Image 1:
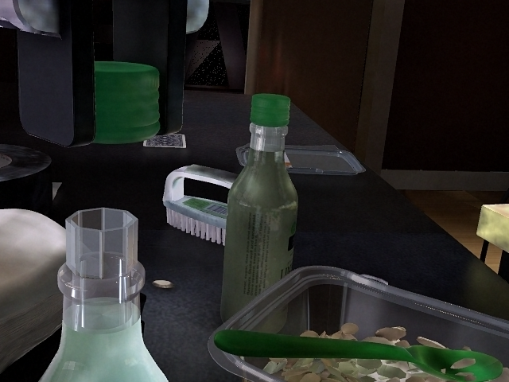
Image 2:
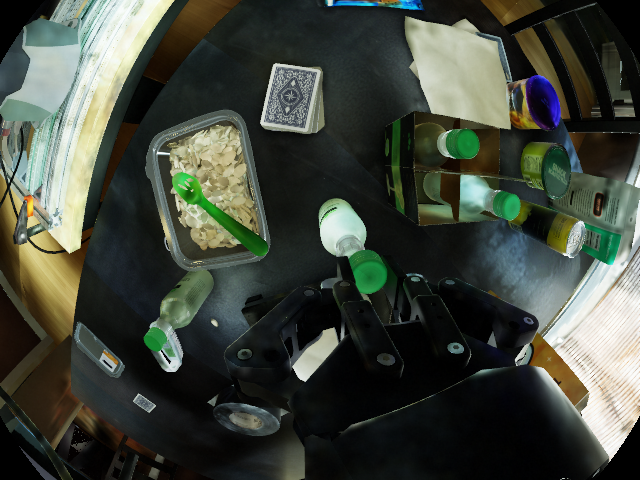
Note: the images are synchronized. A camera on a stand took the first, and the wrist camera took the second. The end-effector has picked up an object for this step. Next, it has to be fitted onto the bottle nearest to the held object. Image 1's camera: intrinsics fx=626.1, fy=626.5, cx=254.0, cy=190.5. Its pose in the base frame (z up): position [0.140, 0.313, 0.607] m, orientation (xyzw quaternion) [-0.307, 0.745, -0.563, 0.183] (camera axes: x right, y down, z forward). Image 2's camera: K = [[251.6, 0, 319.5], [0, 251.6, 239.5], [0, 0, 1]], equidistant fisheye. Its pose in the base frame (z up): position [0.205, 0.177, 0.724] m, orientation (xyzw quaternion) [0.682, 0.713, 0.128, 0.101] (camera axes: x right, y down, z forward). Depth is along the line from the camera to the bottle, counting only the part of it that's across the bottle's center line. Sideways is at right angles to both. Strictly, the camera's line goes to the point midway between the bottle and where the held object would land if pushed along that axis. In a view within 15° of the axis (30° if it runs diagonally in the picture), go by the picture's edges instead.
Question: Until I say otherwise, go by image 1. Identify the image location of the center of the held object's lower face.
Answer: (111, 134)

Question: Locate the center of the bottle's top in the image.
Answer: (102, 219)

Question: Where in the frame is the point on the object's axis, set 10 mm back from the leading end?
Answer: (111, 96)

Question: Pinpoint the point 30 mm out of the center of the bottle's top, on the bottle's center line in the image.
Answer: (102, 116)

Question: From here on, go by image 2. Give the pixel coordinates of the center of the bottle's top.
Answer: (353, 260)

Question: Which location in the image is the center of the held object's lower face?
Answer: (363, 265)

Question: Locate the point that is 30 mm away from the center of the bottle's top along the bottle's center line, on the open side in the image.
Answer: (360, 277)

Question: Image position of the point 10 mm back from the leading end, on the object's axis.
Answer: (366, 272)

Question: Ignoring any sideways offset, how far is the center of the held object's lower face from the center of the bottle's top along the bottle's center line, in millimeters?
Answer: 26.7 mm

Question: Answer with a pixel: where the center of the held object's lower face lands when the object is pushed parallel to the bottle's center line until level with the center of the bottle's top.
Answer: (357, 251)

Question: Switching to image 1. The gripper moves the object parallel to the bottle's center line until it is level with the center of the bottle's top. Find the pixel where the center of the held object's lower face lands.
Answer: (110, 228)

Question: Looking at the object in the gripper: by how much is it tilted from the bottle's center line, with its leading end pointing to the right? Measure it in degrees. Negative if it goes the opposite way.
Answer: 1

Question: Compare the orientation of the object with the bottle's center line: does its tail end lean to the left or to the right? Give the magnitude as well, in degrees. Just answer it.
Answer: Left, 1 deg

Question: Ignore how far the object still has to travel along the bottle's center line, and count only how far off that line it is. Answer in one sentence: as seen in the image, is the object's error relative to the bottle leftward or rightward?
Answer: Its error is rightward.

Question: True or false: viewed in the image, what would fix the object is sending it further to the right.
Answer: False

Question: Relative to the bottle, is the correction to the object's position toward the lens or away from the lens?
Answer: Away from the lens

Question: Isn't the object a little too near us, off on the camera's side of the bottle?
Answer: Yes
